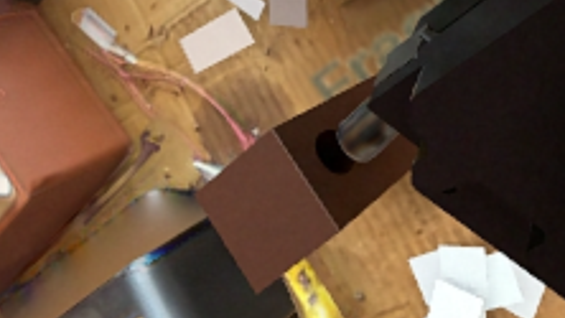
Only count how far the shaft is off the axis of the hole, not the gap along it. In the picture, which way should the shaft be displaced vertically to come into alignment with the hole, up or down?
Up
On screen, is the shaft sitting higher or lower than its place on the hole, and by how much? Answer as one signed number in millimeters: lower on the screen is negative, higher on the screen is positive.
-2 mm
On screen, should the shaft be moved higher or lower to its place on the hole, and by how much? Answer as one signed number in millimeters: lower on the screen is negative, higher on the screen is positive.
+2 mm
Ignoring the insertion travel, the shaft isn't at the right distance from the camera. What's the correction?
Move it farther from the camera.
